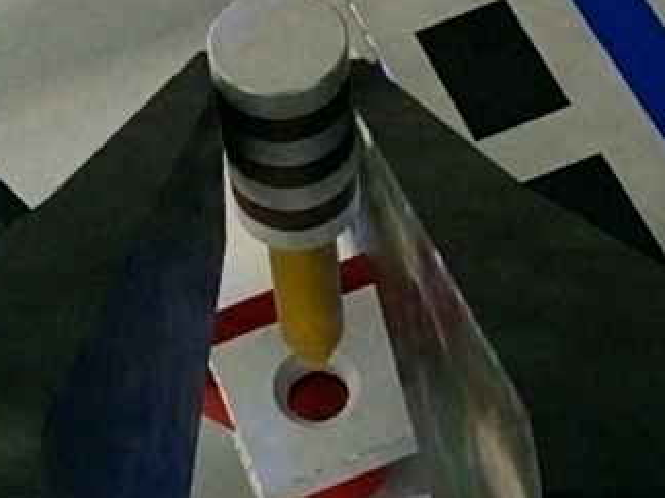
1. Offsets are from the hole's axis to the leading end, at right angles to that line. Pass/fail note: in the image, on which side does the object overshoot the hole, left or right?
Right
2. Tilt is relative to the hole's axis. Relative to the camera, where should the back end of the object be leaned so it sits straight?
Toward the camera
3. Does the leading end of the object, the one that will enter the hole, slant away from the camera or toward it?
toward
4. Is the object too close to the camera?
Yes.
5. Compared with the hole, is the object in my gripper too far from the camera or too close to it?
It's too close to the camera.
